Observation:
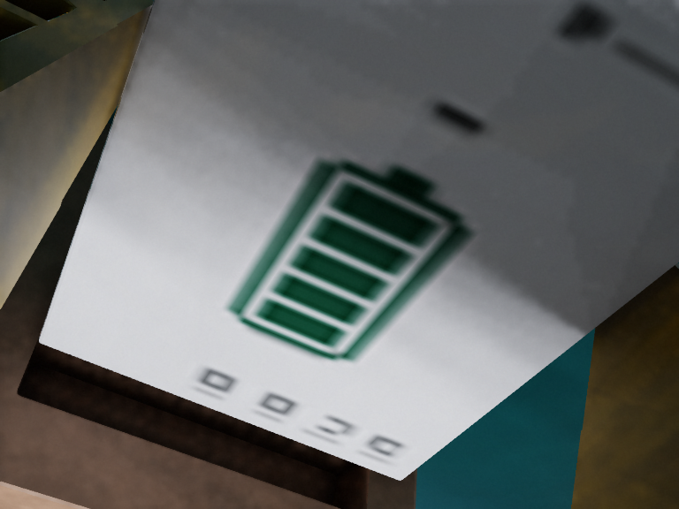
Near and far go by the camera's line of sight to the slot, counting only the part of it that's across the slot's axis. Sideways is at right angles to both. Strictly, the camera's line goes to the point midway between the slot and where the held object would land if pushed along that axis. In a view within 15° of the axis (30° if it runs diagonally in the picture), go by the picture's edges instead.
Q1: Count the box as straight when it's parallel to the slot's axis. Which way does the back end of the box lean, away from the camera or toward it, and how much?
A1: Toward the camera, 2 degrees.
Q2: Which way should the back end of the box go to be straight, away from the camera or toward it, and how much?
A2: Away from the camera, 2 degrees.
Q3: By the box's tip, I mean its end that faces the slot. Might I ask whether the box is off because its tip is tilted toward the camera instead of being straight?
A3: No
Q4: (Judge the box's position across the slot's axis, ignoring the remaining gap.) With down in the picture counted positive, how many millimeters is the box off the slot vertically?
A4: -4 mm
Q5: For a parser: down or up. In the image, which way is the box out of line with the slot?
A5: up
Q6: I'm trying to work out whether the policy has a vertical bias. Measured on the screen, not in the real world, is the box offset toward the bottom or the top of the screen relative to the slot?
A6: Top
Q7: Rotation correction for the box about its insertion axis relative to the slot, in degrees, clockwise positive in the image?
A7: -5
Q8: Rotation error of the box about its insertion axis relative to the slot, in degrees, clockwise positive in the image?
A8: +5
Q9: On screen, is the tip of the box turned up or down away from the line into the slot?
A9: down
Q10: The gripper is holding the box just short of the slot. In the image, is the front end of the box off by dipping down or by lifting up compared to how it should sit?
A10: down
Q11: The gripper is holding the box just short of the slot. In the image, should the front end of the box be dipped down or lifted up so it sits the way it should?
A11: up
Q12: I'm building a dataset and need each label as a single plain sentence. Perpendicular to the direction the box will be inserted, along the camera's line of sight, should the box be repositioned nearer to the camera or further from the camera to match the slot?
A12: It should be repositioned nearer to the camera.
